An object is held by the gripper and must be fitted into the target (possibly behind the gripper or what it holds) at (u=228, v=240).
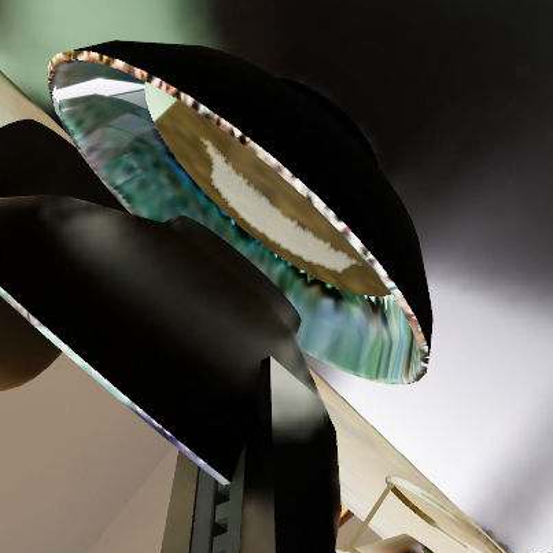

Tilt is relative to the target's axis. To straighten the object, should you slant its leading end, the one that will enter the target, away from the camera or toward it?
away

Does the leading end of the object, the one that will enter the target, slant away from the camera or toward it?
toward

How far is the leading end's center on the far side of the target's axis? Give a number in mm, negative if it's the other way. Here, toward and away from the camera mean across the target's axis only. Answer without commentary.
-4.5

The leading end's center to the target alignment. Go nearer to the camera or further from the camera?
further

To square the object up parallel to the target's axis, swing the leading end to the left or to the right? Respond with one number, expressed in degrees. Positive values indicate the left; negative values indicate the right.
1

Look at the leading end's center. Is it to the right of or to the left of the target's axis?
right

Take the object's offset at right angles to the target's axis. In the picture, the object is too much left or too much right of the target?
Too much right

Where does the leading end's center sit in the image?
[238, 270]

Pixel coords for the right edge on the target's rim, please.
[394, 380]

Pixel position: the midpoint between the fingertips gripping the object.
[254, 404]

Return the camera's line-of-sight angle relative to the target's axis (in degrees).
75

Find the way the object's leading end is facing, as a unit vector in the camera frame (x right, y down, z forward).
[0.64, -0.75, 0.16]

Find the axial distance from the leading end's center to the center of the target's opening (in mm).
4.3

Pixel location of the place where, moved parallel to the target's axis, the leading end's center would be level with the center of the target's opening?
[253, 252]

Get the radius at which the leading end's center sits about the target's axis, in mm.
6.5
